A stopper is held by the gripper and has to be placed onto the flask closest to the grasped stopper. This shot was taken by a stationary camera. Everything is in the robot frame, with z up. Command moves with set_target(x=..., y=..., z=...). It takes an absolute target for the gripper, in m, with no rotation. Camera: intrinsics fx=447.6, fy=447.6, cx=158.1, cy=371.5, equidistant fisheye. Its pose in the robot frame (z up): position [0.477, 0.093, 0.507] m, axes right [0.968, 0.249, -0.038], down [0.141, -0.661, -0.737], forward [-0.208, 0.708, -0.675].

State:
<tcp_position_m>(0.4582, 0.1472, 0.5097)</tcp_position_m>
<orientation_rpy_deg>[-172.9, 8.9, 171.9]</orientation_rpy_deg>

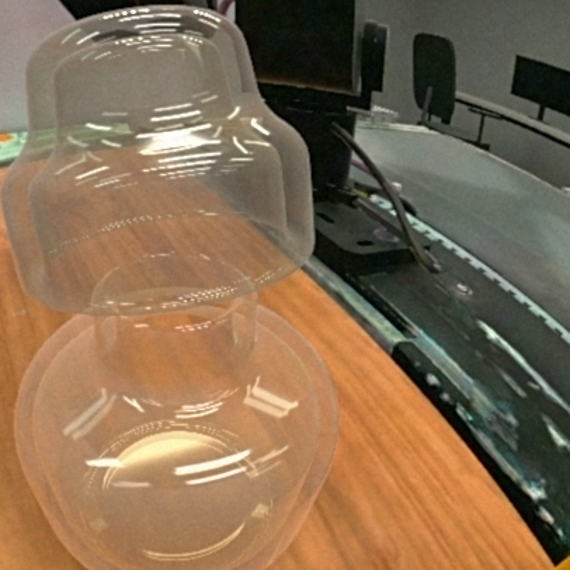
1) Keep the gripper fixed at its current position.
set_target(x=0.4582, y=0.1472, z=0.5097)

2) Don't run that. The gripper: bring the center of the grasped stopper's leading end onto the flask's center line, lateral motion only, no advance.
set_target(x=0.4553, y=0.1637, z=0.5097)
